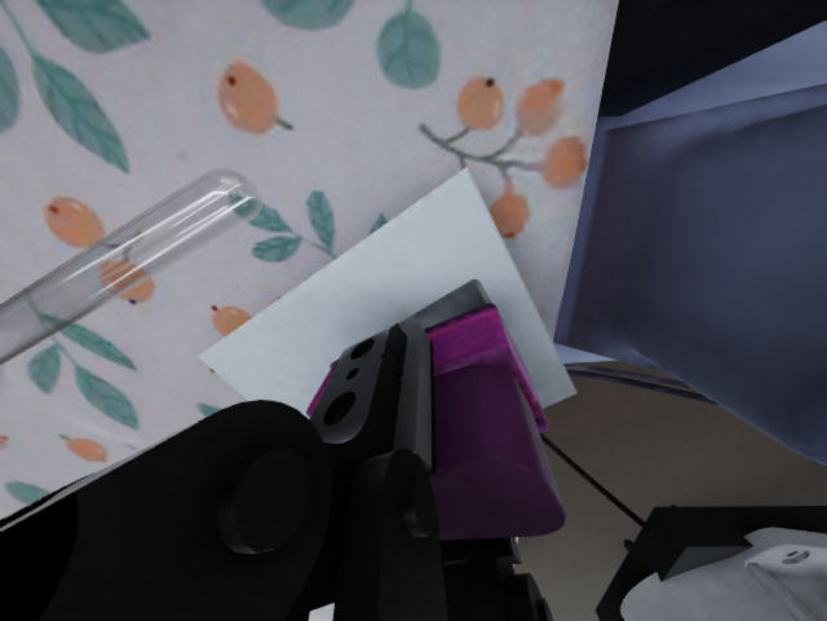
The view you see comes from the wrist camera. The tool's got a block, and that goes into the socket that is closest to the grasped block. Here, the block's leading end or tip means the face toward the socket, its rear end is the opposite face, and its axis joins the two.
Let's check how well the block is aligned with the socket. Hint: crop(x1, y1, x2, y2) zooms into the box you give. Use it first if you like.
crop(280, 180, 580, 480)
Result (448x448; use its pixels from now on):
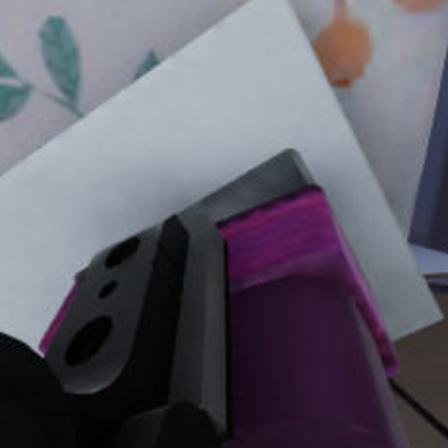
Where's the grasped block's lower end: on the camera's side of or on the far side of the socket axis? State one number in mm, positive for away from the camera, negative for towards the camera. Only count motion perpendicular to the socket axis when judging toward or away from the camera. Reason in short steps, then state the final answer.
Leading end at (214, 287), socket at (211, 266)
Gap along the axis ≈ 9.3 mm
Pushed straight in, it lands at (212, 265)
Its miss has a component of 1.4 px towards the camera
Scale that way ≈ 3.28 px/mm
Offset = 1.4 / 3.28 = 0.4 mm
So: -0.4
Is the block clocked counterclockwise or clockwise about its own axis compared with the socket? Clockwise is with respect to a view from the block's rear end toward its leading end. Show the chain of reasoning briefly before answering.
Across its leading end, its midline runs from (111, 321) to (349, 242)
Matched to the socket, that would run from (114, 324) to (346, 237)
So it's rolled about 2° clockwise
So: Clockwise
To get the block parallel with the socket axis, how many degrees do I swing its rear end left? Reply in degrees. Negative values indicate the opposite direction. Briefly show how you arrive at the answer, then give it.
Leading end at (214, 287)
10 mm back along its center line: (209, 321)
If it were straight, that would be at (216, 316)
The difference has a component of 6.6 px left
At about 4.73 px/mm, that's 6.6 / 4.73 = 1.4 mm
Its rear end leans asin(1.4 / 10) = 8° that way, so its leading end points right
So: -8
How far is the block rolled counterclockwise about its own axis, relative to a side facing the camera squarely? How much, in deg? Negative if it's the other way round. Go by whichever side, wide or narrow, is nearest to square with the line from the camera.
+35
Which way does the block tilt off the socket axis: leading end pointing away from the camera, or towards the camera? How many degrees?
9 degrees towards
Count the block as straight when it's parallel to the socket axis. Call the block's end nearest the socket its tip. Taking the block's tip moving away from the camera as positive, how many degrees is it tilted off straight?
-9°
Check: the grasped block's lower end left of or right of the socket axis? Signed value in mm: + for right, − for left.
+0.3
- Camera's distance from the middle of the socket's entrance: 9.6 cm
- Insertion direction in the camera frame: [0.00, -0.37, 0.93]
